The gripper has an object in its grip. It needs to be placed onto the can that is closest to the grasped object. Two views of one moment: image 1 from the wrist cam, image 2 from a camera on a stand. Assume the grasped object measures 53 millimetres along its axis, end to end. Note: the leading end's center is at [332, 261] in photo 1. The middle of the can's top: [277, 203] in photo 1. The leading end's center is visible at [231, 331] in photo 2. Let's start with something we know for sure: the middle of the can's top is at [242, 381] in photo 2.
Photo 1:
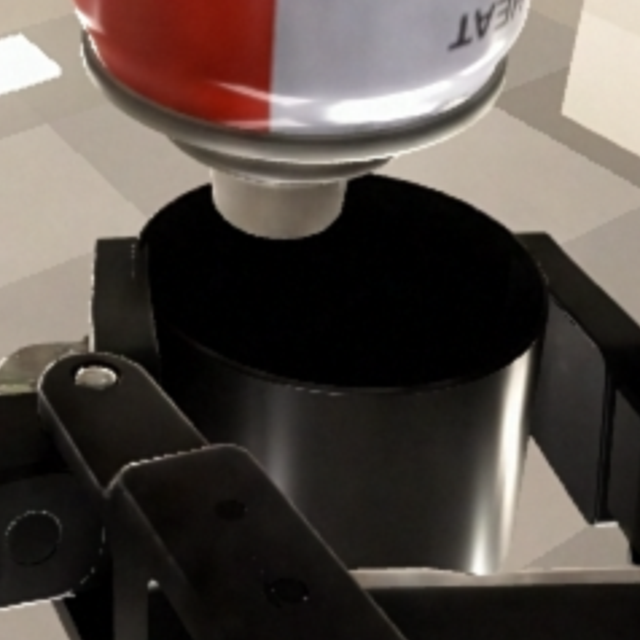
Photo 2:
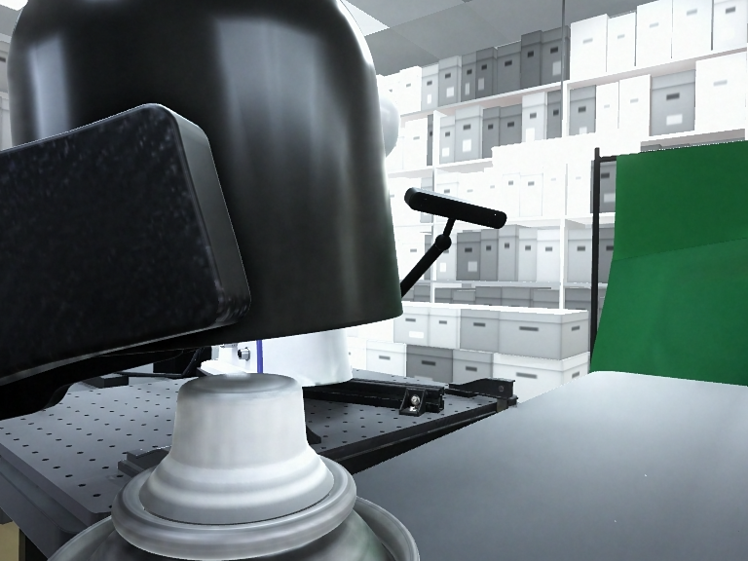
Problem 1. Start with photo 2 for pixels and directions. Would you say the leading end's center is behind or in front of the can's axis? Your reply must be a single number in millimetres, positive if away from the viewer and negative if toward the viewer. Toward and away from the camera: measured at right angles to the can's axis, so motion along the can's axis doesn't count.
8.1
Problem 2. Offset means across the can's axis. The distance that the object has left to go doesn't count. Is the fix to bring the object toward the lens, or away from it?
Toward the lens, 8.1 mm.
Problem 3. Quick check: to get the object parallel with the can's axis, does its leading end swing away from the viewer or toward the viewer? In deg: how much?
Away, 3 degrees
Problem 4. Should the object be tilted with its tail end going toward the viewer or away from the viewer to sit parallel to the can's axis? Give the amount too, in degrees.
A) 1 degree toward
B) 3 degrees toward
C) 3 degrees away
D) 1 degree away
B
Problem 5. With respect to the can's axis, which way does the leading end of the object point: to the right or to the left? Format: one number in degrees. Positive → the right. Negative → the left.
6
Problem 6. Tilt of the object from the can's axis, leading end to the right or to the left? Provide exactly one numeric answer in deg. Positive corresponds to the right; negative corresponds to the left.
6
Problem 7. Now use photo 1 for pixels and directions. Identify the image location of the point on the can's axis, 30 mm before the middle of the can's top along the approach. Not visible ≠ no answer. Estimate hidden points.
[265, 371]
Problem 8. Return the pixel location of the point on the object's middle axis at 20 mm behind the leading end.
[325, 386]
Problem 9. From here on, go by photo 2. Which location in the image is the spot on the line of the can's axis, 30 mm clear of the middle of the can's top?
[245, 165]
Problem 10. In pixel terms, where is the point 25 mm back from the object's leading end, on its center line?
[216, 168]
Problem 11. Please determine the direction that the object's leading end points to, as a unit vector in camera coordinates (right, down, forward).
[0.10, 0.99, -0.01]
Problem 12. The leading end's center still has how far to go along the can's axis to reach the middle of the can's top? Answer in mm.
6.2 mm
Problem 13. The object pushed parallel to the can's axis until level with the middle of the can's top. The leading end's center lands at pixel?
[231, 371]
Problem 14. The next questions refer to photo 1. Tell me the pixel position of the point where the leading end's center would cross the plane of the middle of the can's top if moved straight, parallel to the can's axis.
[336, 223]
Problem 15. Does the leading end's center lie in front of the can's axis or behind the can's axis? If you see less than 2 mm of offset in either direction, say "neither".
In front
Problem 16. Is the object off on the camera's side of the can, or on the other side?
the camera's side
